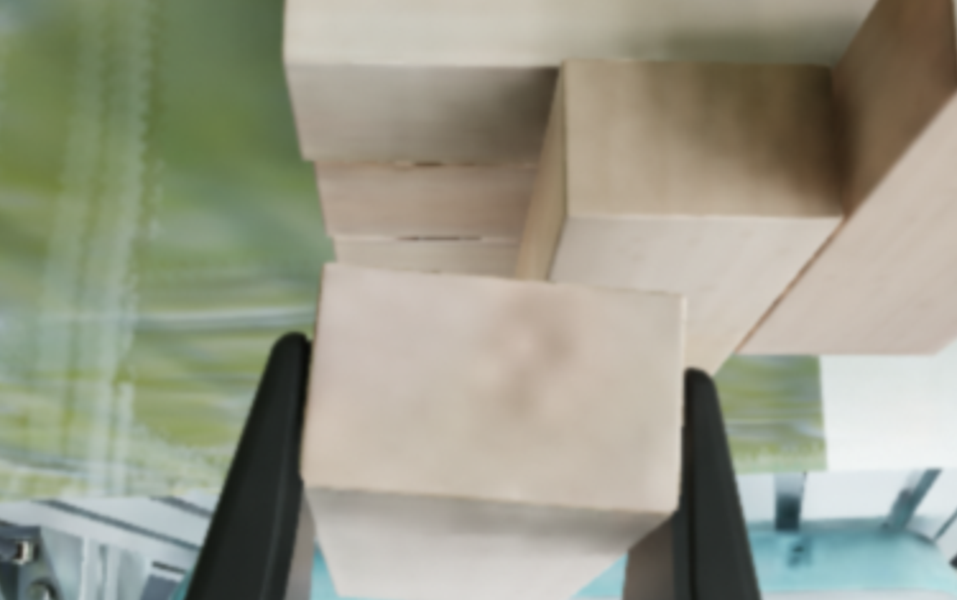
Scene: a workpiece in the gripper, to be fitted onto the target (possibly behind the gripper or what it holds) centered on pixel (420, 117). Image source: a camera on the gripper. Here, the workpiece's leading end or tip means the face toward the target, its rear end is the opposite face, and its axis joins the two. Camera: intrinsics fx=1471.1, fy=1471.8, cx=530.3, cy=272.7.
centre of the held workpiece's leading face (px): (473, 400)
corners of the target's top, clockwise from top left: (278, 58), (563, 66), (539, 167), (297, 162)
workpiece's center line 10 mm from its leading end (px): (465, 512)
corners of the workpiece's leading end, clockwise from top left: (321, 259), (687, 292), (560, 480), (349, 463)
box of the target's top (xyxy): [278, 58, 563, 167]
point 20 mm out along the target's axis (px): (417, 318)
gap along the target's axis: 28.1 mm
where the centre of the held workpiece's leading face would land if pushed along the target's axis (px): (474, 111)
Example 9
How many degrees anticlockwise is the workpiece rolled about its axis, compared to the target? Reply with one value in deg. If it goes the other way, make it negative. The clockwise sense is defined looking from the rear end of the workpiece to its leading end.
-1
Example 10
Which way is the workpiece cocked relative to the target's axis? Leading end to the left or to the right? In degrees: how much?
4° right
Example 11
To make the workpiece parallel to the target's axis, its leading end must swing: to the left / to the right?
left
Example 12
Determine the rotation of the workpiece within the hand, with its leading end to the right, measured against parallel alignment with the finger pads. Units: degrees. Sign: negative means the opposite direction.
0
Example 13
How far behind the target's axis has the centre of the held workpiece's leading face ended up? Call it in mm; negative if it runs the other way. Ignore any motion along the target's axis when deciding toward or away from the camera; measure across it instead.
-1.8
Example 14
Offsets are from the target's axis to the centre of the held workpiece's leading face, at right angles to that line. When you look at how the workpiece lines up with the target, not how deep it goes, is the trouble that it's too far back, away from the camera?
No
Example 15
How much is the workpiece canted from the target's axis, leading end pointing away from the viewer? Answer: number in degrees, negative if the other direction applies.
0
